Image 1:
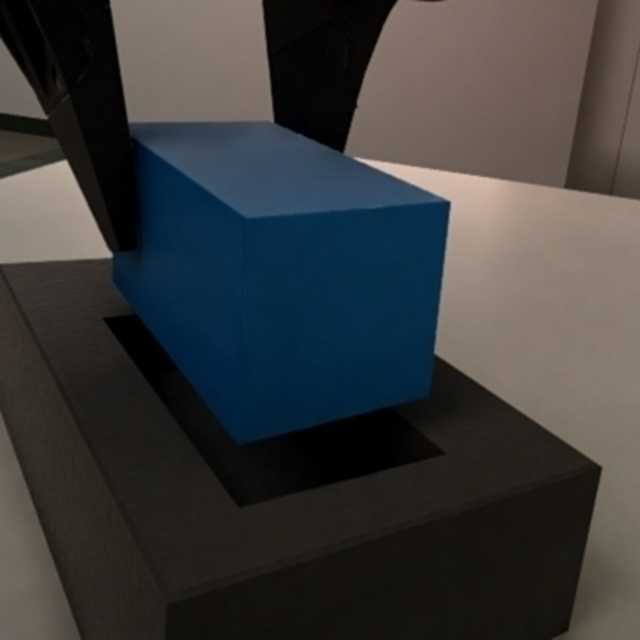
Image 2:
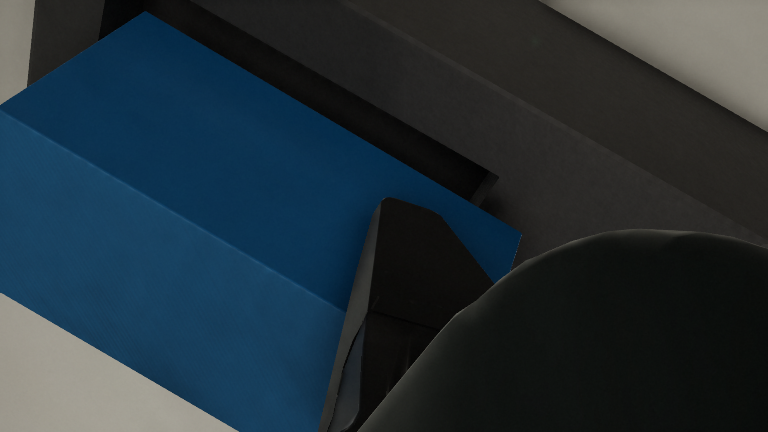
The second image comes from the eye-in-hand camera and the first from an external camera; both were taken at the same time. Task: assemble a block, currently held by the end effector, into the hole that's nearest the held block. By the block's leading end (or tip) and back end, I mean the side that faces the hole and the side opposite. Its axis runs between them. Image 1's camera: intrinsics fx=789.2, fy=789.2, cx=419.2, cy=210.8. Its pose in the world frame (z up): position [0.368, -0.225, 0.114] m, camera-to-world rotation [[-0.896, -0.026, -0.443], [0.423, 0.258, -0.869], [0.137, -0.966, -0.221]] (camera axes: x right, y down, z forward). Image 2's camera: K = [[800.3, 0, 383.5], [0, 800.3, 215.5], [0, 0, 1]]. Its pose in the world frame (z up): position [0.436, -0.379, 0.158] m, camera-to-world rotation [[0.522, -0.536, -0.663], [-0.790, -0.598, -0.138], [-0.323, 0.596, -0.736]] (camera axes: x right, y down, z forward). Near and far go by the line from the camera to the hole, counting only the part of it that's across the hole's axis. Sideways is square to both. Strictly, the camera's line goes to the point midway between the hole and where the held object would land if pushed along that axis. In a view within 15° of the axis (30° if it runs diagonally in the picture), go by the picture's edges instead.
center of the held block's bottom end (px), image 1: [253, 333]
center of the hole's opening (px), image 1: [254, 377]
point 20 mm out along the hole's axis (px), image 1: [263, 288]
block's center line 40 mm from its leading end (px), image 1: [260, 156]
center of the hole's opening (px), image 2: [275, 145]
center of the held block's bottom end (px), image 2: [298, 195]
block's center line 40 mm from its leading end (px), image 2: [199, 328]
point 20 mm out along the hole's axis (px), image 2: [229, 203]
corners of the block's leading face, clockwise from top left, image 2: [145, 9], [523, 232], [428, 353], [105, 163]
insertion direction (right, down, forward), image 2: [0.32, -0.60, 0.74]
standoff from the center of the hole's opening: 6.0 mm
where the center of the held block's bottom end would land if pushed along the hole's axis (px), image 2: [310, 178]
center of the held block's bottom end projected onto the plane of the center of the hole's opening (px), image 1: [250, 358]

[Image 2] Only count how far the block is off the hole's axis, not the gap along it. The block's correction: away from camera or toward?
Toward the camera.

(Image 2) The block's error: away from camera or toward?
Away from the camera.

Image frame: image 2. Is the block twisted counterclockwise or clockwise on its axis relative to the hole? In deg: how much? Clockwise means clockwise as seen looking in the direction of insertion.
clockwise, 0.5°

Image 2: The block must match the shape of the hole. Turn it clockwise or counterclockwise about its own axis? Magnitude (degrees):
counterclockwise, 0.5°

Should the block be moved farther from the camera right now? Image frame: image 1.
No

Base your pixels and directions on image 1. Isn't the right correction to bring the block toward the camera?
Yes
